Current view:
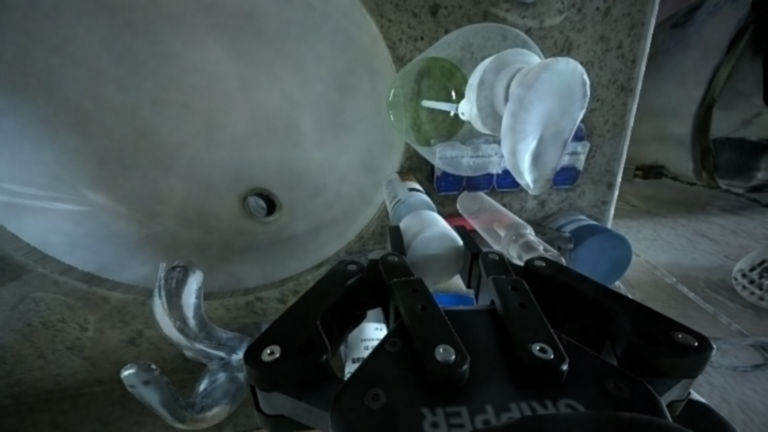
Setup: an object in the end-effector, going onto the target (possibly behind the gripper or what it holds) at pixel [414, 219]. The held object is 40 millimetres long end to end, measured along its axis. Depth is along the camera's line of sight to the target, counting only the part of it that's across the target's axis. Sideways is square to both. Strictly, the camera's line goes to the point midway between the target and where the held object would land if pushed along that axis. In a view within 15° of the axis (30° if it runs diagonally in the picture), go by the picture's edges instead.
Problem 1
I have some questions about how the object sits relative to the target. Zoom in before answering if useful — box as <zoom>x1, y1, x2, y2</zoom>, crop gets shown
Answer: <zoom>350, 140, 500, 290</zoom>
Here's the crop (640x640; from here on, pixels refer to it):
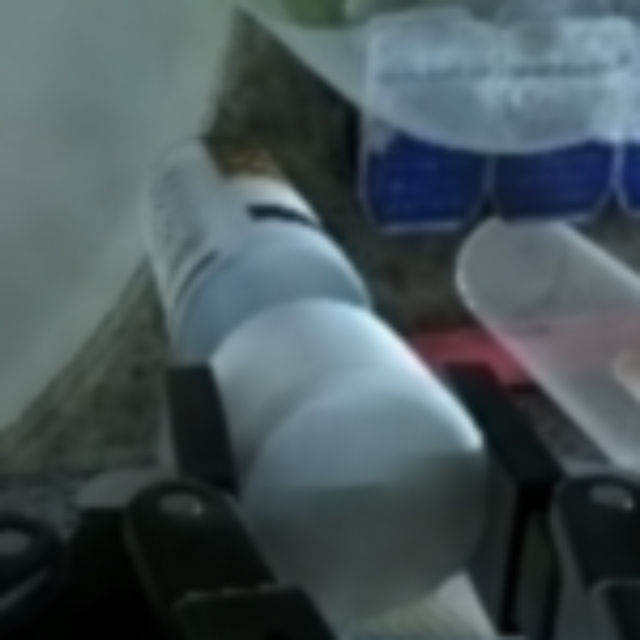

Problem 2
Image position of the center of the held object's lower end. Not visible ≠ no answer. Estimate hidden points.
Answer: [307, 406]

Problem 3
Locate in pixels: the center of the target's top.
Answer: [274, 338]

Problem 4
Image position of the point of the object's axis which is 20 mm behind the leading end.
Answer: [330, 448]

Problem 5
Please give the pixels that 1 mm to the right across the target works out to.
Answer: 5.9

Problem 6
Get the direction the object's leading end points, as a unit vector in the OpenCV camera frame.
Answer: [-0.02, -0.23, 0.97]

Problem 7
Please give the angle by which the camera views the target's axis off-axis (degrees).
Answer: 26

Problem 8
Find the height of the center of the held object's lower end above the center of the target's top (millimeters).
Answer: 21.3

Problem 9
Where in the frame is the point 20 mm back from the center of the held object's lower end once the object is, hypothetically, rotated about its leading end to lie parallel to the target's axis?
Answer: [337, 469]

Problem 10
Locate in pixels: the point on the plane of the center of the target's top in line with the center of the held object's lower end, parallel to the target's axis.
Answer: [282, 351]

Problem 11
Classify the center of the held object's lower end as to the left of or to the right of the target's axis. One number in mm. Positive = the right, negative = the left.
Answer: 0.3

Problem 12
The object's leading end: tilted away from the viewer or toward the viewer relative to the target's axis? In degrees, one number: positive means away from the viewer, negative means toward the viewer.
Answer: 10

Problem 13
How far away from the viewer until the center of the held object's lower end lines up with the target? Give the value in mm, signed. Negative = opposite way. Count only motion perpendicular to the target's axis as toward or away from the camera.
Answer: -2.8
